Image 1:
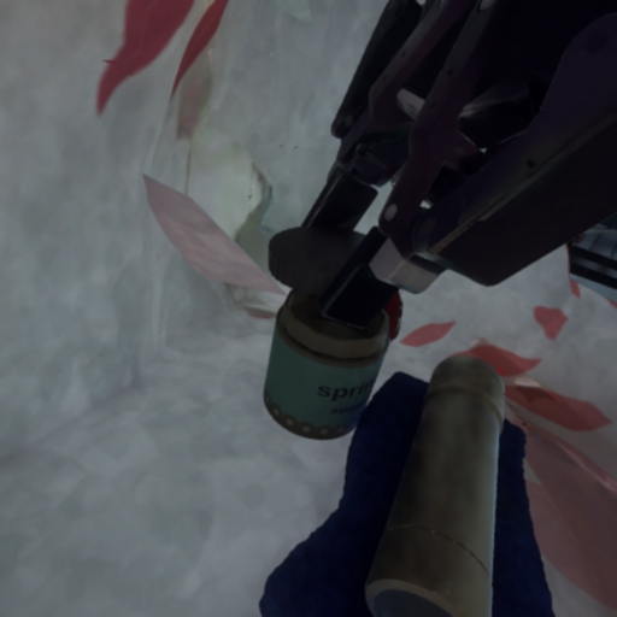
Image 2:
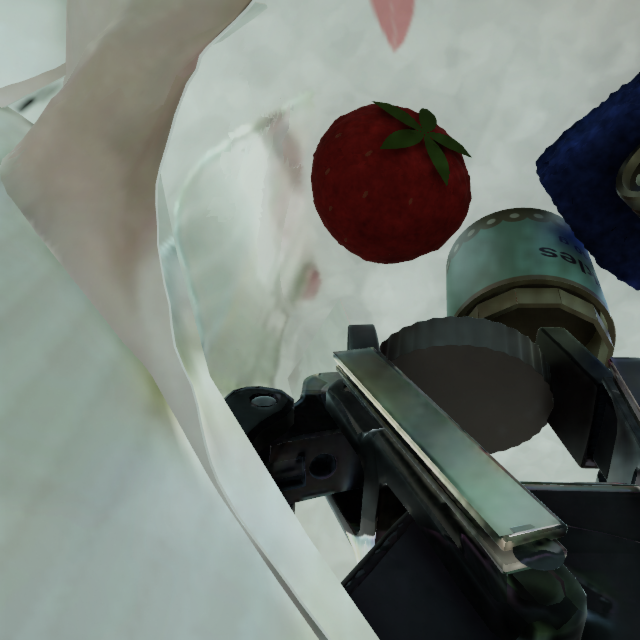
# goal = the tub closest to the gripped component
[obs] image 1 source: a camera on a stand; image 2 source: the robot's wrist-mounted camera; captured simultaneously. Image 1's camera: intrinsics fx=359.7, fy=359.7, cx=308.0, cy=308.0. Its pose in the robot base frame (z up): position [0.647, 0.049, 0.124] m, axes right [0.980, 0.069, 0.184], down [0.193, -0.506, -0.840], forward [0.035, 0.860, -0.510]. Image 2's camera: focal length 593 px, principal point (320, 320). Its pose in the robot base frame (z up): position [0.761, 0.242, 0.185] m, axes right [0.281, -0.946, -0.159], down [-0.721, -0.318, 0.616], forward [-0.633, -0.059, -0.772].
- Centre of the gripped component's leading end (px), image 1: (325, 267)
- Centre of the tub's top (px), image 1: (337, 309)
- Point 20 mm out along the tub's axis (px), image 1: (349, 263)
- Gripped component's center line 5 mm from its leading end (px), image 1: (326, 256)
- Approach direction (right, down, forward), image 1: [-0.18, 0.84, 0.51]
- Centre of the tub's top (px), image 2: (531, 363)
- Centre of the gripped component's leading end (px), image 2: (456, 377)
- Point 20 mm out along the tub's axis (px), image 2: (540, 415)
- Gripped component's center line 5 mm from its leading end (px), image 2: (456, 392)
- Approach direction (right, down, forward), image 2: [0.16, -0.62, 0.77]
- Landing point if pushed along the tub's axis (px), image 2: (456, 358)
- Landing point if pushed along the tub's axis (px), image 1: (321, 283)
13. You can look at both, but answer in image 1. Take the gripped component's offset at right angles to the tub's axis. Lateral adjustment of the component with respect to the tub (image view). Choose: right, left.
Right
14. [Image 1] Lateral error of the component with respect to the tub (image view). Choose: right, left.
Left
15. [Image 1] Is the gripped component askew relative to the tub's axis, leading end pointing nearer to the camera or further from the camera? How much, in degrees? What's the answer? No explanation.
Further, 3 deg
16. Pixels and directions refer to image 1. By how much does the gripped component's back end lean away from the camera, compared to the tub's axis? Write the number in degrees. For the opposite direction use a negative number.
-3
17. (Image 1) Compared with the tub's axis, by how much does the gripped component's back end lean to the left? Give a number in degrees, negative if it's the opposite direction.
7
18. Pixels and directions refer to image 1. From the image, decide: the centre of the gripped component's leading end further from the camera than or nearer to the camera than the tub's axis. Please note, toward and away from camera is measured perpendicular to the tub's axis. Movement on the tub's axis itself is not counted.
Further
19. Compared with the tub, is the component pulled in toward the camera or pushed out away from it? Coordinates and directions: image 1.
Pushed out
